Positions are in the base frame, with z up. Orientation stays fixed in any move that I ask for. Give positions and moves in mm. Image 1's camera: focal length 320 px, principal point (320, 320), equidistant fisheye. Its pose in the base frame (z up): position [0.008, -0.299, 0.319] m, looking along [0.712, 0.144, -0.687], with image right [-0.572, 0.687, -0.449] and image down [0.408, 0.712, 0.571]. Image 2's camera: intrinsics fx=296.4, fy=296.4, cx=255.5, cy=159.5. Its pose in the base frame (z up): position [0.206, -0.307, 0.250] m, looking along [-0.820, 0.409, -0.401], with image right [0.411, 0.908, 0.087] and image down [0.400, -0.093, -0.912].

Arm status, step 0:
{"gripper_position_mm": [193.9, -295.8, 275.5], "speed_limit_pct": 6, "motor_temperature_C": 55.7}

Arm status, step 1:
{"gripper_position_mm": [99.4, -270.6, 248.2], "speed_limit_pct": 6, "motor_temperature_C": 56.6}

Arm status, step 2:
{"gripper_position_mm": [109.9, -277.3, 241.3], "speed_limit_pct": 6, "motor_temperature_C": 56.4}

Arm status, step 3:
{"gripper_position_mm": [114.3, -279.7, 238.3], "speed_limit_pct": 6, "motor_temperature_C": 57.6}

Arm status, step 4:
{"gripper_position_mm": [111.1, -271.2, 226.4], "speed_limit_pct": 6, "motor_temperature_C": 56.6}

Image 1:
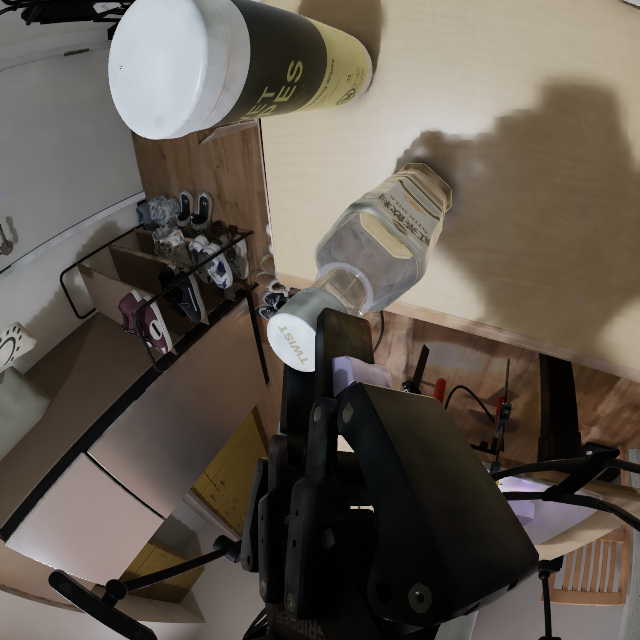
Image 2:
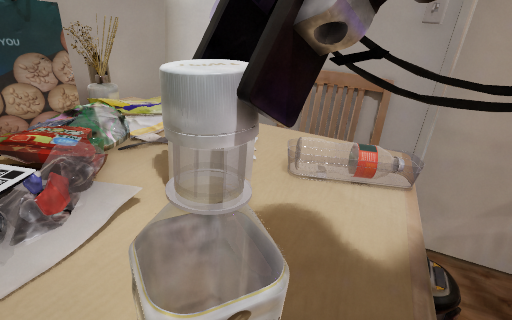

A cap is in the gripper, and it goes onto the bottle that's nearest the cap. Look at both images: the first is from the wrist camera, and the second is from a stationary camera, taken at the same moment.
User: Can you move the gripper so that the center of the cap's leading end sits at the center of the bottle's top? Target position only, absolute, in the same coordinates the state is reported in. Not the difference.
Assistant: [109.4, -271.3, 223.3]
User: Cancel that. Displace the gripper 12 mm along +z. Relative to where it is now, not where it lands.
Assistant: [0.0, 0.0, 12.0]
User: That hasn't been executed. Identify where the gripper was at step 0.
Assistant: [193.9, -295.8, 275.5]
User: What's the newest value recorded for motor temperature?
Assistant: 56.6 C
